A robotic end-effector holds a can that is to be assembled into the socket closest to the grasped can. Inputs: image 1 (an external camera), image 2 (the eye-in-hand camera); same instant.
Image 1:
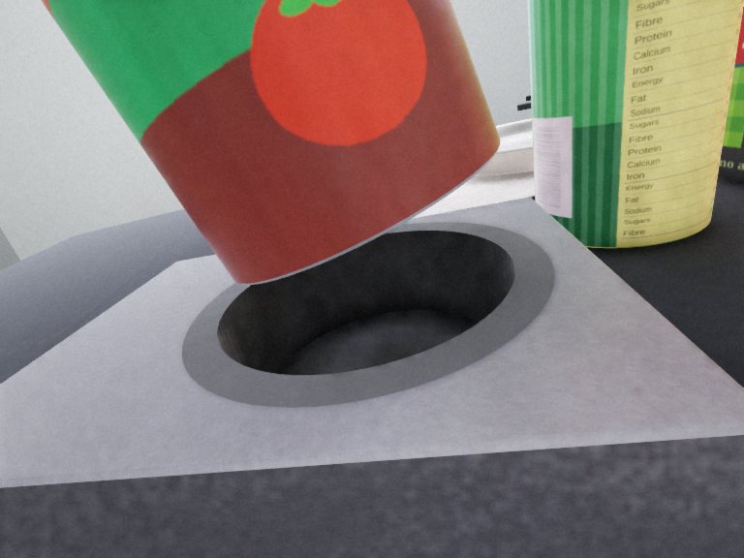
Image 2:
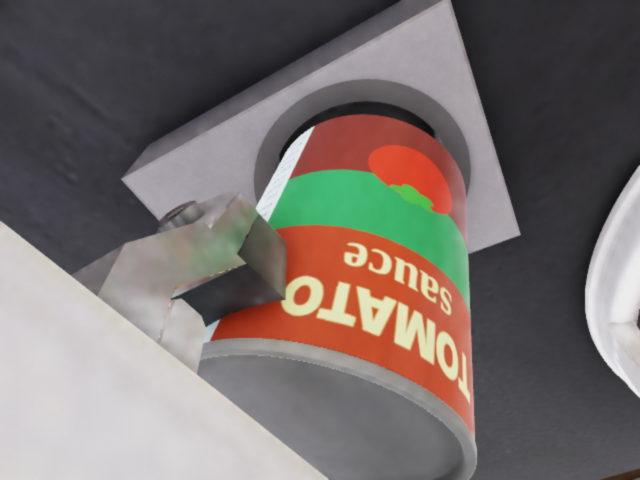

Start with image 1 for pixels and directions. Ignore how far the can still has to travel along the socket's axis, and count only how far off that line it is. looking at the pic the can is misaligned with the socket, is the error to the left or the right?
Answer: to the right
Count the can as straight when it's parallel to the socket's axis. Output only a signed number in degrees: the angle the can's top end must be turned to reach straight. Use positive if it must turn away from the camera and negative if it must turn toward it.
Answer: -3
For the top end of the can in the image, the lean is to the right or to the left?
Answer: left
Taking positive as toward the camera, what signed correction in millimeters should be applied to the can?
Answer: +3.6 mm
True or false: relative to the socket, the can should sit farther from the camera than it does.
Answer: False
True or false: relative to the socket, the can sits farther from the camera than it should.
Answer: True
